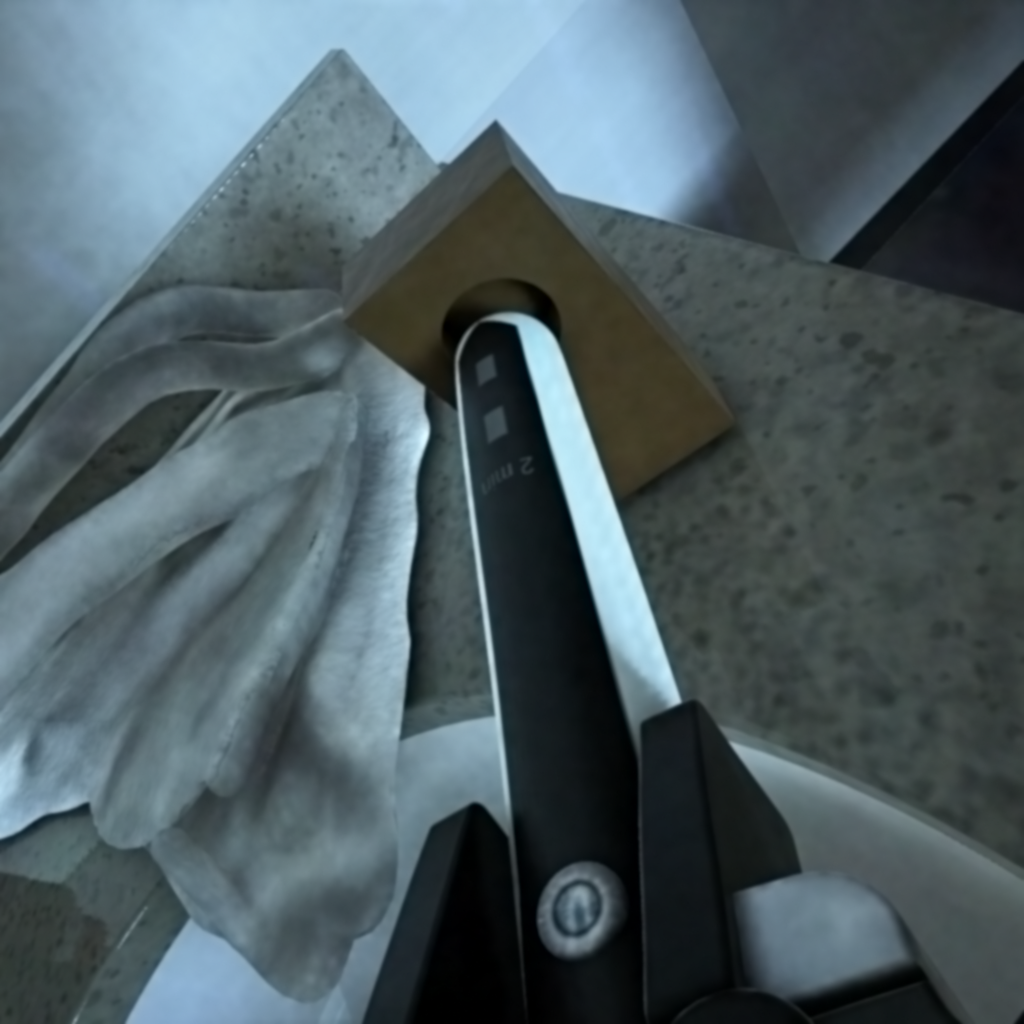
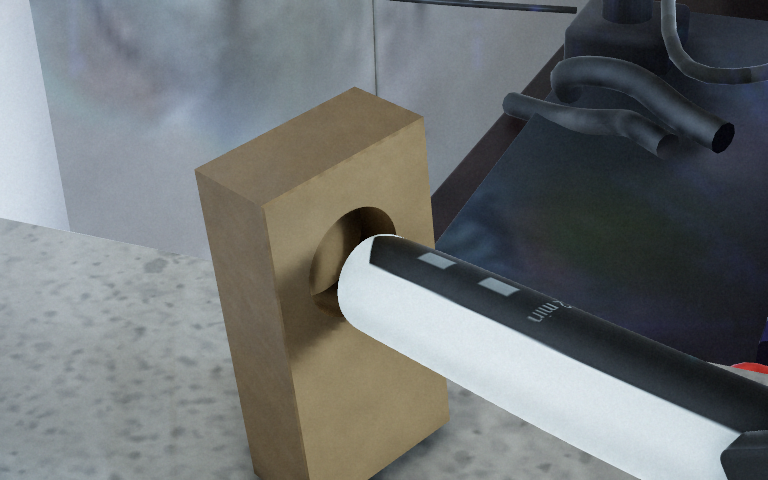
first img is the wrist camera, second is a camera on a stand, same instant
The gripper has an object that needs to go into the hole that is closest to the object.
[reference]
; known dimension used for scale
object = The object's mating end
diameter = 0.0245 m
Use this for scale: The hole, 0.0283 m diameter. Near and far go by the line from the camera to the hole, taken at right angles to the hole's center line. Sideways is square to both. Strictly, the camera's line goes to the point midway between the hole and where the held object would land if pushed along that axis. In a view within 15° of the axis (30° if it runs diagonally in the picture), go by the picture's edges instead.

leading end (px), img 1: (506, 356)
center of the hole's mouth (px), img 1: (501, 333)
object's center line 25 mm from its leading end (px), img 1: (520, 419)
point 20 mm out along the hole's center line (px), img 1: (515, 385)
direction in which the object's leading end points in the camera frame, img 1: [-0.11, -0.65, 0.75]
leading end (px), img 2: (371, 279)
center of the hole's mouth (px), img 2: (354, 262)
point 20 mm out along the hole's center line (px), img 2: (412, 295)
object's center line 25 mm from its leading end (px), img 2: (448, 313)
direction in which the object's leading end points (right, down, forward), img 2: [-0.69, -0.28, 0.67]
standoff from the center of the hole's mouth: 7 mm
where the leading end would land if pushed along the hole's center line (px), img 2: (351, 268)
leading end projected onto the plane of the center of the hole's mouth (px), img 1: (502, 339)
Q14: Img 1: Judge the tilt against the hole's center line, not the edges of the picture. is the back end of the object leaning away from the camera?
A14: no
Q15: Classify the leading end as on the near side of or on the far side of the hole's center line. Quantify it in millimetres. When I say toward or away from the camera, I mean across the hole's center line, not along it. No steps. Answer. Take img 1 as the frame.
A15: 2 mm to the far side
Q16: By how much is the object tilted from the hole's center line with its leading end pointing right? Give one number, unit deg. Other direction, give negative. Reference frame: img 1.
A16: 1
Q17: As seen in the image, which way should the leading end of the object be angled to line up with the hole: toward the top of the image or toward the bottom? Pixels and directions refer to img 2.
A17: top
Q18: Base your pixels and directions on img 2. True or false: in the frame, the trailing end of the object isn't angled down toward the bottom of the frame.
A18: True
